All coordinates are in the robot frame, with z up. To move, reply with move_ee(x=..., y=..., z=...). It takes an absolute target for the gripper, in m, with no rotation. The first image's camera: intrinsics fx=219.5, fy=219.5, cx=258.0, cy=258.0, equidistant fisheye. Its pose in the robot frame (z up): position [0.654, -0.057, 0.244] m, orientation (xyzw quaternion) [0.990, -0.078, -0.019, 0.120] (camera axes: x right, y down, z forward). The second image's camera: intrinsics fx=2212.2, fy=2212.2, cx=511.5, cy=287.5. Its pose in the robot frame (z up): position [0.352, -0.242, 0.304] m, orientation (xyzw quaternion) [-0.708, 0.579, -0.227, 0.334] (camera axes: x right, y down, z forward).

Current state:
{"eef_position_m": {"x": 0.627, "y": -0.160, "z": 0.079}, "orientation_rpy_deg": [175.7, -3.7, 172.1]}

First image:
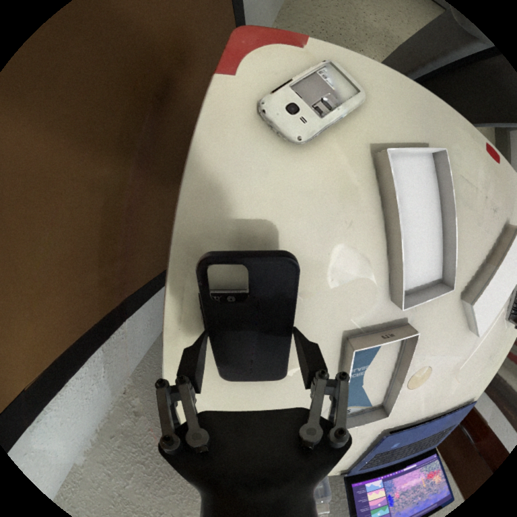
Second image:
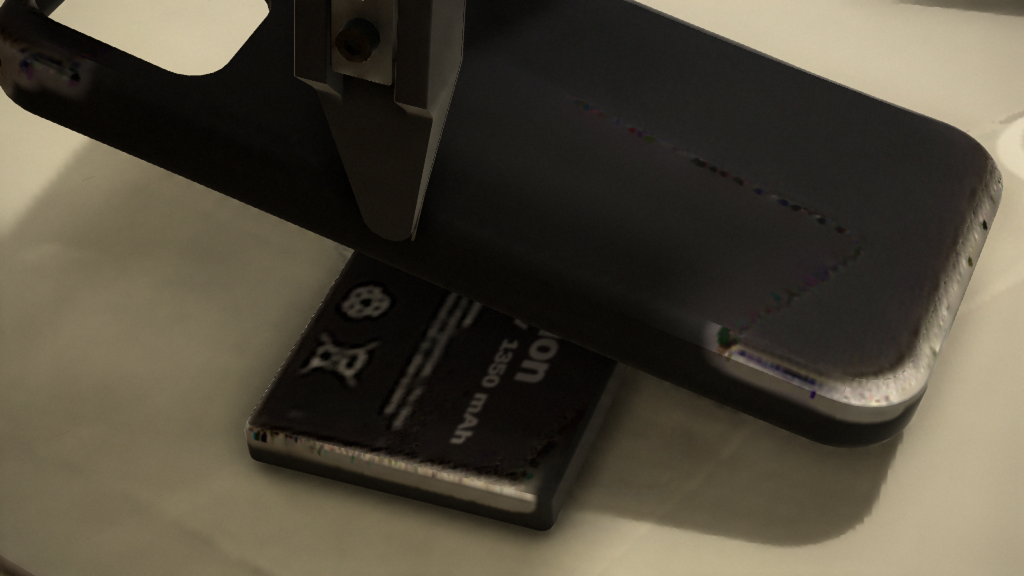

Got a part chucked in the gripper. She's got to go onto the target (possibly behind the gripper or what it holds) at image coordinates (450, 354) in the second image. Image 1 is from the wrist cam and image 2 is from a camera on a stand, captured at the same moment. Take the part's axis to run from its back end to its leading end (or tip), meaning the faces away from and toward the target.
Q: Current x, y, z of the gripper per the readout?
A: {"x": 0.627, "y": -0.160, "z": 0.079}
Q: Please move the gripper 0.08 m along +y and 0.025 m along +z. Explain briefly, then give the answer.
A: Now at {"x": 0.627, "y": -0.160, "z": 0.079}
Move by {"x": 0.000, "y": 0.080, "z": 0.025}
x: 0.627 + 0.000 = 0.627
y: -0.160 + 0.080 = -0.080
z: 0.079 + 0.025 = 0.104
=> move_ee(x=0.627, y=-0.080, z=0.104)
